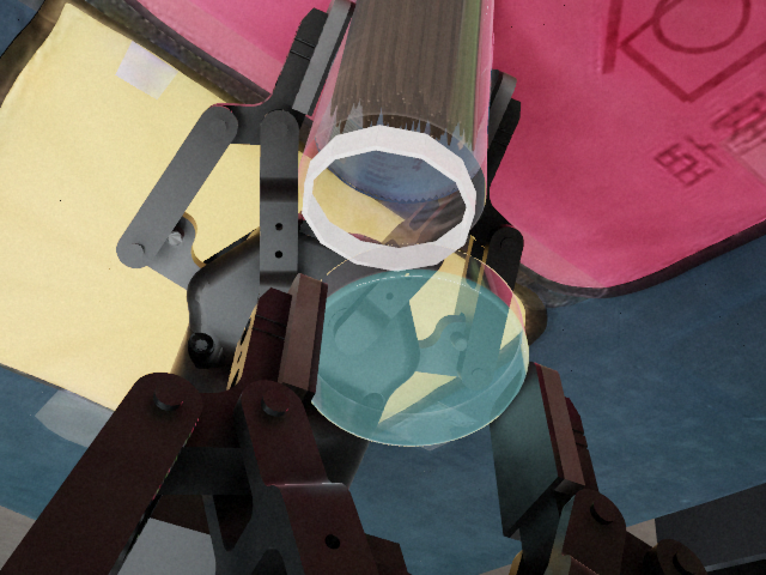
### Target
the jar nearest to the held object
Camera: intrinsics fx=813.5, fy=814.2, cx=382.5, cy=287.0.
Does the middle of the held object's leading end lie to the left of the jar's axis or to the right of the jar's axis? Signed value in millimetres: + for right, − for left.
11
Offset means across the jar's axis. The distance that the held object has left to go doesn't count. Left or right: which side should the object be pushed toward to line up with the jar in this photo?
left
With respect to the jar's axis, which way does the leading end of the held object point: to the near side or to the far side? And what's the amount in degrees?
14° to the far side
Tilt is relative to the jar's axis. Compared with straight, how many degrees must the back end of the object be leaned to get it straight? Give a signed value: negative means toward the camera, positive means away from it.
+14°
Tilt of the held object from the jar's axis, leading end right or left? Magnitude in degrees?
5° left
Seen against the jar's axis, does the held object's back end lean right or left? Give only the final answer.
Right
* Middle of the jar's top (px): (386, 213)
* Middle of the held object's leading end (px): (411, 335)
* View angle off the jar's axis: 45°
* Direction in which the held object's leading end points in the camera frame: [0.01, -0.59, 0.81]
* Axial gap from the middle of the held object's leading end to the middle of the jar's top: 40 mm
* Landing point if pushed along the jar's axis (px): (425, 219)
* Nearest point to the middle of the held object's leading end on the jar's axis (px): (367, 328)
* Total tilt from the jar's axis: 15°
